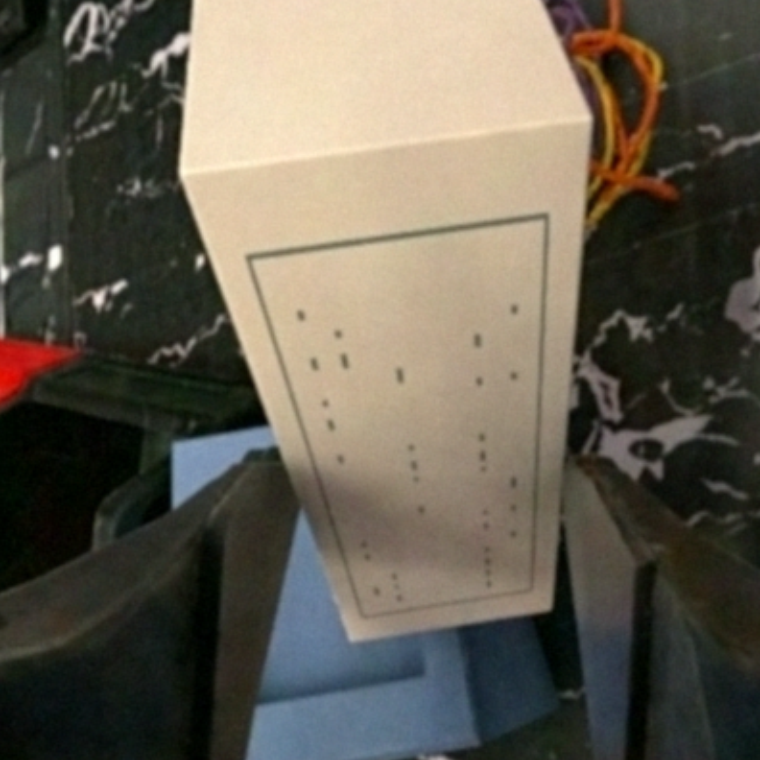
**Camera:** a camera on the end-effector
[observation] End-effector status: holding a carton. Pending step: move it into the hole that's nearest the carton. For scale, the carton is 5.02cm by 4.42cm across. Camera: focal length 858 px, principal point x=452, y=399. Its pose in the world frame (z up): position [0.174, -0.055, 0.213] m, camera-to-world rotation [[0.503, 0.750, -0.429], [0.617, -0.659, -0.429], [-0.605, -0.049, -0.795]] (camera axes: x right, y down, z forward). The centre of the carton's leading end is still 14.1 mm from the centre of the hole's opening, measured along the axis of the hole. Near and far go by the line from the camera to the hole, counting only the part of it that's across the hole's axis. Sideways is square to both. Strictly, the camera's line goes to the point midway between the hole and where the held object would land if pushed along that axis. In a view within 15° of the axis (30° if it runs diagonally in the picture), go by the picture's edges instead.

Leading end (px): x=435, y=527
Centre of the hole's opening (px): x=317, y=583
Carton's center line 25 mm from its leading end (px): x=427, y=467
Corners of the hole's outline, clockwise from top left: x=221, y=500, x=398, y=469, x=426, y=676, x=227, y=711
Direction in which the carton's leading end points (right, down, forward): [0.05, 0.62, 0.78]
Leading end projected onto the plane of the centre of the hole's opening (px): x=441, y=545
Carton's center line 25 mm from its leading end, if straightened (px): x=424, y=488
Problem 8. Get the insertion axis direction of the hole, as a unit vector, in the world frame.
[0.00, -0.63, -0.78]
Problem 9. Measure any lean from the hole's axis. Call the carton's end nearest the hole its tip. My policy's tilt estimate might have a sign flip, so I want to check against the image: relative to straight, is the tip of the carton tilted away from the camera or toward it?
The tip is tilted toward the camera.
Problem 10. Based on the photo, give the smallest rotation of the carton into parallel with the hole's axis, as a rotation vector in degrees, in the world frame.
[7, 7, -6]
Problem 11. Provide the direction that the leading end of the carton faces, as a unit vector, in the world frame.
[0.16, -0.71, -0.68]
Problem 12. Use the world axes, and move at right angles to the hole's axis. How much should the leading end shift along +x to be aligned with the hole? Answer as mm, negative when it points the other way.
-8
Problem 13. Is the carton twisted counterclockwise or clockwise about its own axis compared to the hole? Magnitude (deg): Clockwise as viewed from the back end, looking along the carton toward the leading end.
0°
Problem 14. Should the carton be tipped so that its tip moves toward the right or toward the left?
Its tip should move toward the right.
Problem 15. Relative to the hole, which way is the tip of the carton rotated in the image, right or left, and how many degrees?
Left, 7 degrees
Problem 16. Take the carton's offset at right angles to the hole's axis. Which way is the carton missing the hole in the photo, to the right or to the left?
It's missing it to the right.
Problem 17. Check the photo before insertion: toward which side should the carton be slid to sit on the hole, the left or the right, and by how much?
The left, 31 mm
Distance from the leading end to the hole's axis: 32 mm
